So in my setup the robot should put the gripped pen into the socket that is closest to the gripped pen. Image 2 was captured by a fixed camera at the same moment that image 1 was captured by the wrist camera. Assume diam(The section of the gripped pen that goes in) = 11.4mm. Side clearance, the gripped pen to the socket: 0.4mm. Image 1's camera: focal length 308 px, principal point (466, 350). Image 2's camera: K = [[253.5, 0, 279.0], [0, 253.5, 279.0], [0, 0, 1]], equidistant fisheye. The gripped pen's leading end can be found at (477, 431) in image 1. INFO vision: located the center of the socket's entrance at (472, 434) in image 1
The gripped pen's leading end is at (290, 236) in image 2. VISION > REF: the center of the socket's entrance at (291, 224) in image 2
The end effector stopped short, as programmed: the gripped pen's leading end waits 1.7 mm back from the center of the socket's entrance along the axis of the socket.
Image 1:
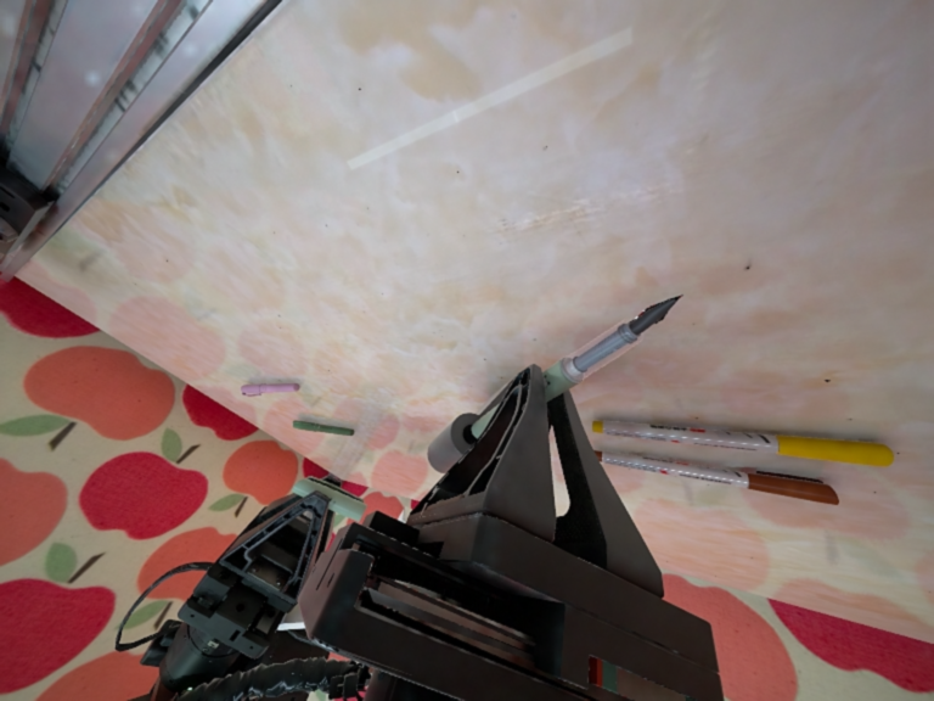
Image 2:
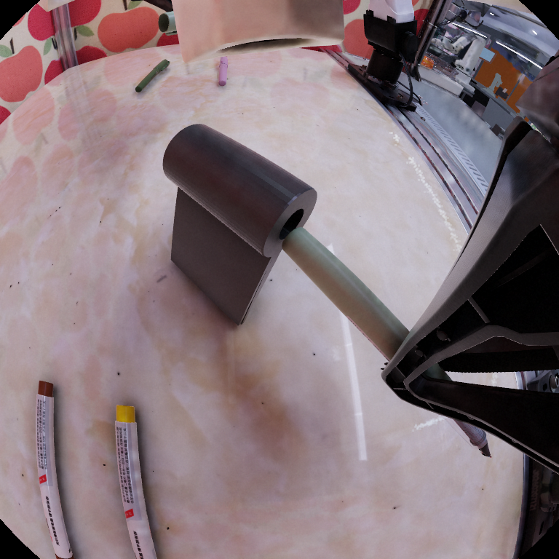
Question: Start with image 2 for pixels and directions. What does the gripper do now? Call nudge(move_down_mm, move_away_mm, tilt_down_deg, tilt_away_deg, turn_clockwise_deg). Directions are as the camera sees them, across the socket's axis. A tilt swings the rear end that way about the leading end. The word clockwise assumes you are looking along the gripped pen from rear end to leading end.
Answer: nudge(-3.3, -0.9, -6, -1, 0)
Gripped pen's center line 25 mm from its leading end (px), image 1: (499, 416)
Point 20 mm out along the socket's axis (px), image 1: (486, 424)
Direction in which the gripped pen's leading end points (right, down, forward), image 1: [-0.44, 0.50, 0.74]
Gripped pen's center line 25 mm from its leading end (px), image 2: (346, 291)
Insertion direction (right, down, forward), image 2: [-0.75, -0.63, 0.20]
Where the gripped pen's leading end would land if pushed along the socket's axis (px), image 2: (286, 233)
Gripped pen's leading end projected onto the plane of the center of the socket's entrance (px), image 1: (476, 432)
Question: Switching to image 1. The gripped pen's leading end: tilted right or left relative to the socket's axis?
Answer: Left
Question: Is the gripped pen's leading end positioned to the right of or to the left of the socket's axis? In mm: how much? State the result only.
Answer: 3 mm right
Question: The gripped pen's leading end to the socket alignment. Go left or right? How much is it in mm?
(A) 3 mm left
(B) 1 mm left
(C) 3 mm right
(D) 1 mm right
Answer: A
